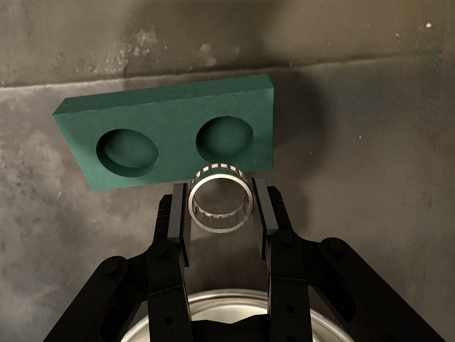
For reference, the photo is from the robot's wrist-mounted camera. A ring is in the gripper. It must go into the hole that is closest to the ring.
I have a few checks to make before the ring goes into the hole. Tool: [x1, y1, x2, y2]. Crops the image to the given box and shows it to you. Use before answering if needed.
[100, 90, 270, 260]
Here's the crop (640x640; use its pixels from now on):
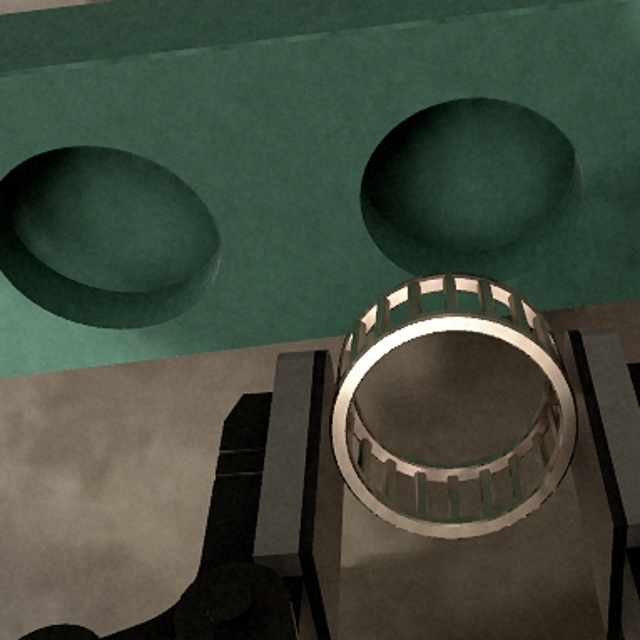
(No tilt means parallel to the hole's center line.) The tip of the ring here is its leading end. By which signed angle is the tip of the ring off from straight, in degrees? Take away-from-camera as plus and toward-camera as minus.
+19°
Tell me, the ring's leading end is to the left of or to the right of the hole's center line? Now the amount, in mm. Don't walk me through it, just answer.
left, 6.8 mm
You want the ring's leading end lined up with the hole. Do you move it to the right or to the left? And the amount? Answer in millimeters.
right, 6.8 mm
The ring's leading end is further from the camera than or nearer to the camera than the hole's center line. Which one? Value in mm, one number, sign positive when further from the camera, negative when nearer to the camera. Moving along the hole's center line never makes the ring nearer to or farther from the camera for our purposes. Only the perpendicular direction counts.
+6.9
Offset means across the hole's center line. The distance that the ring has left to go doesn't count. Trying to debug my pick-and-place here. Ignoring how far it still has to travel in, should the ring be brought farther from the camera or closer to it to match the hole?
Closer
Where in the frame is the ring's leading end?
(450, 377)
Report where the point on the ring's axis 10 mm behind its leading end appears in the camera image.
(452, 406)
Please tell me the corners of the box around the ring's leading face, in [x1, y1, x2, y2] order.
[337, 270, 561, 476]
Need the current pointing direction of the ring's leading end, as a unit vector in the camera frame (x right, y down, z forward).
[-0.06, -0.34, 0.94]
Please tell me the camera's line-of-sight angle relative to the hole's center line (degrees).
34°
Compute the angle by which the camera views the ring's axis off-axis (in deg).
24°
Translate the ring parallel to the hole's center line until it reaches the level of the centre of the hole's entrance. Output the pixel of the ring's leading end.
(437, 235)
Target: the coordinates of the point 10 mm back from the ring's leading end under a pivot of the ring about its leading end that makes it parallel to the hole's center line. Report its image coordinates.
(454, 425)
